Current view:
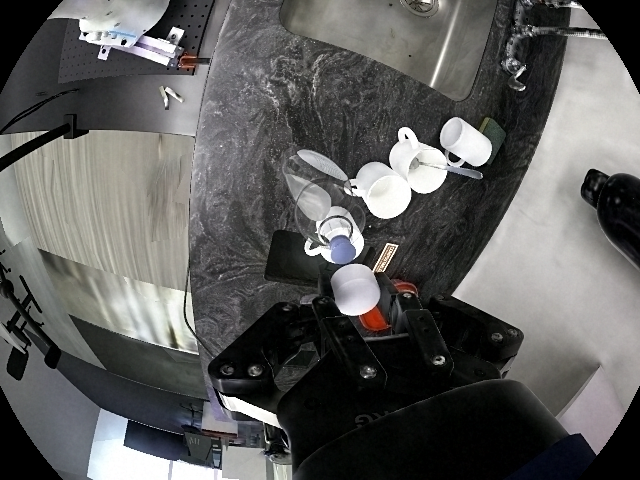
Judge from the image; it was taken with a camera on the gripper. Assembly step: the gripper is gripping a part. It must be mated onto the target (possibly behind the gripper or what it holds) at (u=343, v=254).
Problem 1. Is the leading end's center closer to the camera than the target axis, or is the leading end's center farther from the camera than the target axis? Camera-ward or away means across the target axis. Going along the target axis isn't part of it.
farther

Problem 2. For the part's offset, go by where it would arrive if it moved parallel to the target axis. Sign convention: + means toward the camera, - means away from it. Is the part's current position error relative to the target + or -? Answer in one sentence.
The error is -.

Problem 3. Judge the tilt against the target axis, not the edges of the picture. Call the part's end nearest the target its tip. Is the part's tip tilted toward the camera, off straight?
No.

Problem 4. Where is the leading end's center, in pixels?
[352, 282]

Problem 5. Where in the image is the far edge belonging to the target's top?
[346, 264]

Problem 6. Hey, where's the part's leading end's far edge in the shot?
[357, 298]

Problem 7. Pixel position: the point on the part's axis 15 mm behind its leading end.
[356, 296]

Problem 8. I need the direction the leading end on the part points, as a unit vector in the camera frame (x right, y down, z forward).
[-0.08, -0.46, 0.89]

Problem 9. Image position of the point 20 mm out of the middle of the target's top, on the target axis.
[349, 271]

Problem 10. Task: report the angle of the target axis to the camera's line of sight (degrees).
39°

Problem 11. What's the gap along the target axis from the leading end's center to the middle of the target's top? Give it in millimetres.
28.0 mm

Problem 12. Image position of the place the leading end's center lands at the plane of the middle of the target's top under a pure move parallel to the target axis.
[344, 258]
